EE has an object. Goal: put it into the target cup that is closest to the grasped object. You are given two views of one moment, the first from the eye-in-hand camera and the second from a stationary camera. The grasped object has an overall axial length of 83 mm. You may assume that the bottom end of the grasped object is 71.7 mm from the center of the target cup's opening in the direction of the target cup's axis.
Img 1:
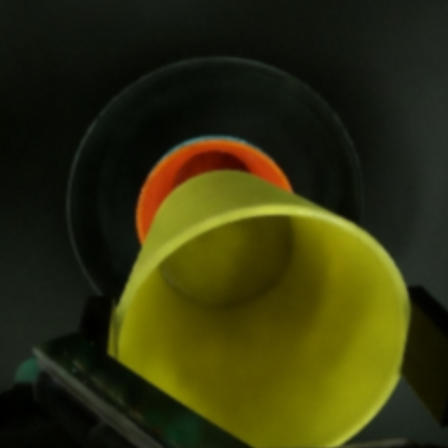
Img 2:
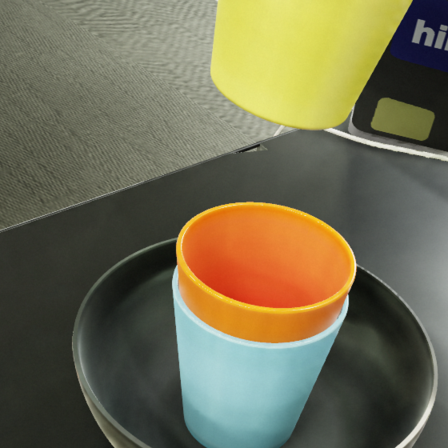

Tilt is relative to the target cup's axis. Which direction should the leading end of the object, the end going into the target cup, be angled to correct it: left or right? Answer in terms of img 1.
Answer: right
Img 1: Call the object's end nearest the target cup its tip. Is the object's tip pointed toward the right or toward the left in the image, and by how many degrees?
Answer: Toward the left, 6°
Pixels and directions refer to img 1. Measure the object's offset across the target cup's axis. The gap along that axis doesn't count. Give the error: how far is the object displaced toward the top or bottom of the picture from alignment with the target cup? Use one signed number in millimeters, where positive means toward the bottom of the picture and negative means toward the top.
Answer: -7.6 mm
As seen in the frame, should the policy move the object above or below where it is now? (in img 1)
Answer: Below
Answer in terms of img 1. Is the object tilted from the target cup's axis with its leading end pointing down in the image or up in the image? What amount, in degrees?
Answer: 6° up
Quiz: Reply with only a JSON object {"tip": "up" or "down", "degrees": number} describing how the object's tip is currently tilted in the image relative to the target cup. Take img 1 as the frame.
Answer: {"tip": "up", "degrees": 6}
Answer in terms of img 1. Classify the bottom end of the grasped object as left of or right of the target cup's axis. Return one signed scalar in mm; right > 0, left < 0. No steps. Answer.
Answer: 0.8
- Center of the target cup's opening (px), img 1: (216, 220)
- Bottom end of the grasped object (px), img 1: (223, 241)
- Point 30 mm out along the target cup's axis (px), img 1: (218, 234)
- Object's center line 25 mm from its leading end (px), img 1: (233, 267)
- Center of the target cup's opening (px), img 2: (268, 252)
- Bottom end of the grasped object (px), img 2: (279, 94)
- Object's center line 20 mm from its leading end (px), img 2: (294, 46)
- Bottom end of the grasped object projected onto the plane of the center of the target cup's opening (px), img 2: (254, 244)
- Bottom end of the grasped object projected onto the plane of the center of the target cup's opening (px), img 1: (218, 204)
